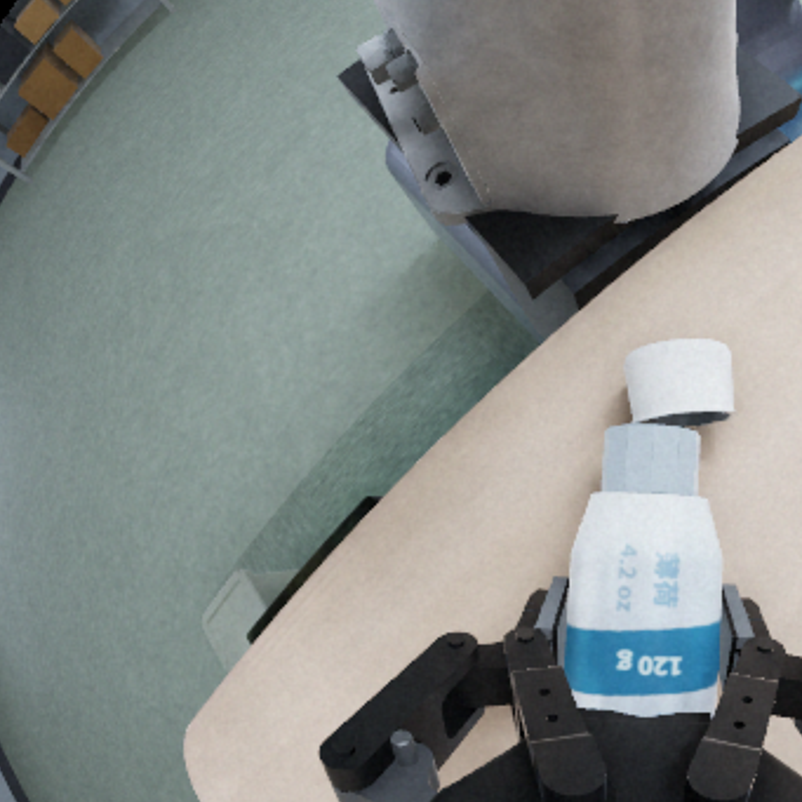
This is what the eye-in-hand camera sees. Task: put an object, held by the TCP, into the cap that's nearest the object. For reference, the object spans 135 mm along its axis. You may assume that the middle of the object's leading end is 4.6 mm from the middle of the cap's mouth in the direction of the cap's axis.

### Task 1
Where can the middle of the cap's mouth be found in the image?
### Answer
(684, 420)

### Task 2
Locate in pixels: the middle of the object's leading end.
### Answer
(652, 433)

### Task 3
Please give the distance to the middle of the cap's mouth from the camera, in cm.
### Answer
18.9 cm

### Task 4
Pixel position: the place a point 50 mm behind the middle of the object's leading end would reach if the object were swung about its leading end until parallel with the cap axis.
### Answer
(665, 578)

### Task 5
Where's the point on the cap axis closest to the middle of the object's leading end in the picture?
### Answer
(685, 433)

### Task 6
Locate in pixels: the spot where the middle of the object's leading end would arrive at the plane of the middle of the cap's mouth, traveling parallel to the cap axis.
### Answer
(651, 420)

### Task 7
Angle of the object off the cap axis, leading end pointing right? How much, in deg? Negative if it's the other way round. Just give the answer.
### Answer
8

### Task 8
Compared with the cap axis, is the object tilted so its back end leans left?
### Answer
yes

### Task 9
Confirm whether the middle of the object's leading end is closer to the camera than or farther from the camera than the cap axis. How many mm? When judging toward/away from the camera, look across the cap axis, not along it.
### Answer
Unclear from this view: probably between 28.0 mm closer and 4.0 mm closer. I'd look again from closer, or from another side.

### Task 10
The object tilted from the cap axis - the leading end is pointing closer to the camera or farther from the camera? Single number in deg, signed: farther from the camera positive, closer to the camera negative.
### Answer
4

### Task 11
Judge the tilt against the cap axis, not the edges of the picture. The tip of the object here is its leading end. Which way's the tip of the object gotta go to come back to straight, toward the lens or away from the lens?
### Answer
Toward

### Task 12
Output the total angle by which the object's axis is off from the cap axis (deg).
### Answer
9°
